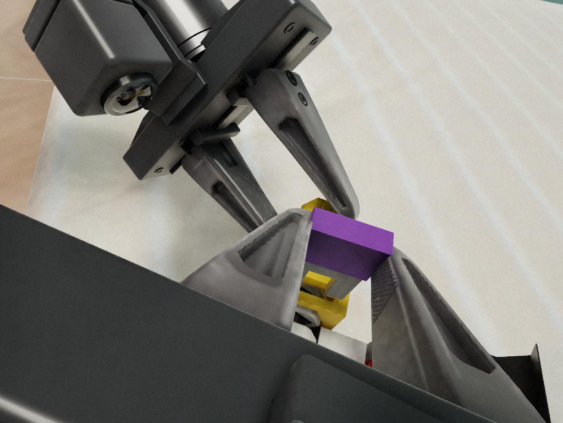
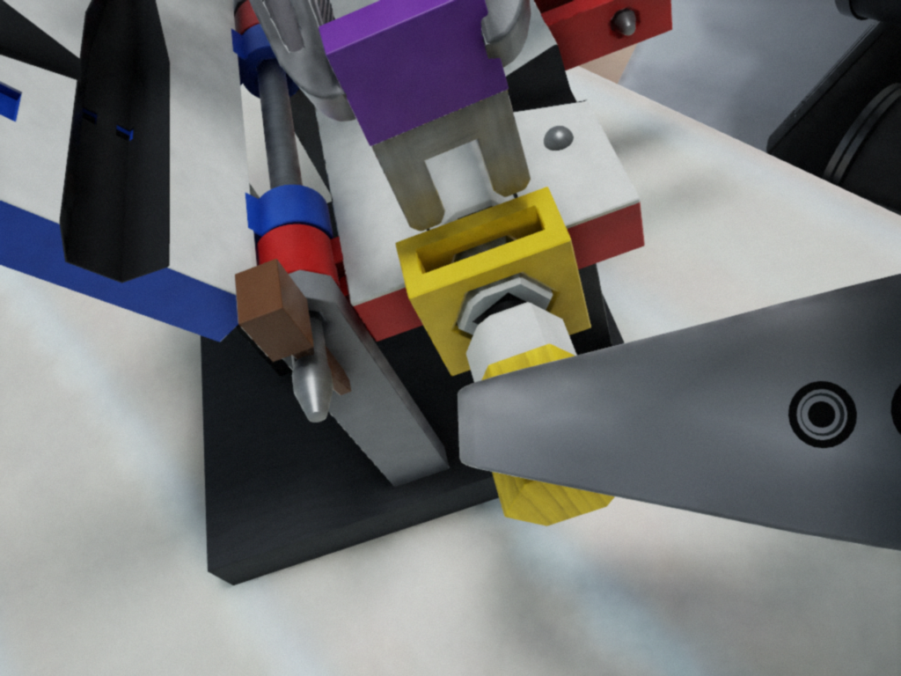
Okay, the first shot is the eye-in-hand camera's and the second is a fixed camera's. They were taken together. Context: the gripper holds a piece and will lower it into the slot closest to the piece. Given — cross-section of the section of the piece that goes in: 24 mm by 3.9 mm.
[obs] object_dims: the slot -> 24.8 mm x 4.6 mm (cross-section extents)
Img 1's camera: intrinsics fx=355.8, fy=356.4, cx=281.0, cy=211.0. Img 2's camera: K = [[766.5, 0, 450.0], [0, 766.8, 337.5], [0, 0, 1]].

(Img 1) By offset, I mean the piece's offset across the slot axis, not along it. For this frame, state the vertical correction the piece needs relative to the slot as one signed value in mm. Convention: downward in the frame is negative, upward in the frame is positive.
+3.3 mm

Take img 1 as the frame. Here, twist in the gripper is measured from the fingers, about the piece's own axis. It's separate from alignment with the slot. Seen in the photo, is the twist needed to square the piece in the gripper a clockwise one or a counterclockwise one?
It's a clockwise twist.

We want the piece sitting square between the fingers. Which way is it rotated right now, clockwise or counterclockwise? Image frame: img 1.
Right now it's rotated counterclockwise, by 7°.

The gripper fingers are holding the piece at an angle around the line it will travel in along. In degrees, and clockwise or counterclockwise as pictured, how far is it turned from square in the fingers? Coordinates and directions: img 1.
7 degrees, counterclockwise

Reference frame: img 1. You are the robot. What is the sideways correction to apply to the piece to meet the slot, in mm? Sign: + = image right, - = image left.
+1.7 mm

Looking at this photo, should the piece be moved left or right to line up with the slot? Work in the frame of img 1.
It should be moved right.

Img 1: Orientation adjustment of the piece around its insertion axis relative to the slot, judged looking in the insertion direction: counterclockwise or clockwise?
clockwise

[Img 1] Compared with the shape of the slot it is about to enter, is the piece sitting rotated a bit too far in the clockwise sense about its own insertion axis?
No

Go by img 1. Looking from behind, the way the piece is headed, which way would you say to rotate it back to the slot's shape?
Clockwise.
